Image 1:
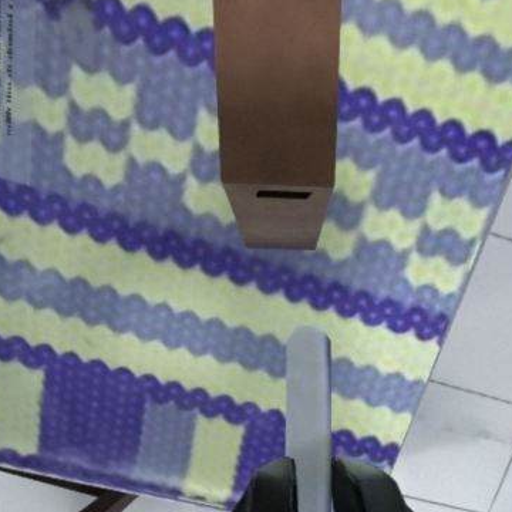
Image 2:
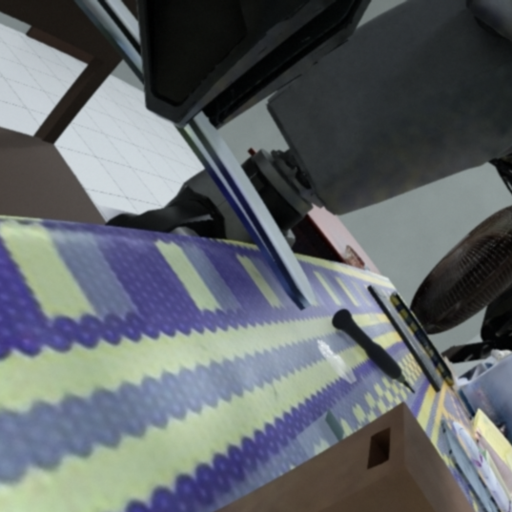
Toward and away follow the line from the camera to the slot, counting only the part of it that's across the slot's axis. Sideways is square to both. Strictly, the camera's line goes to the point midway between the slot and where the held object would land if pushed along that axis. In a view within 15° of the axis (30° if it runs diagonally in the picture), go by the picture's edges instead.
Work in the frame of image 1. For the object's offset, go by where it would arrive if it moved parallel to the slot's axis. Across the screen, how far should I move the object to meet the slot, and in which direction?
6.4 mm to the left
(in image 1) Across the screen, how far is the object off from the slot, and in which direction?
6.4 mm to the right
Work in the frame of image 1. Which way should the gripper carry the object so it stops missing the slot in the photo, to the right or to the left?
It should carry it to the left.
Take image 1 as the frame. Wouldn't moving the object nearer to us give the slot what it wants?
No
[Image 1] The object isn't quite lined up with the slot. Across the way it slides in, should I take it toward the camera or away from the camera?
away
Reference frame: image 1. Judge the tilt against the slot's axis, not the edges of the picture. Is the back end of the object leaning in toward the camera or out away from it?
toward
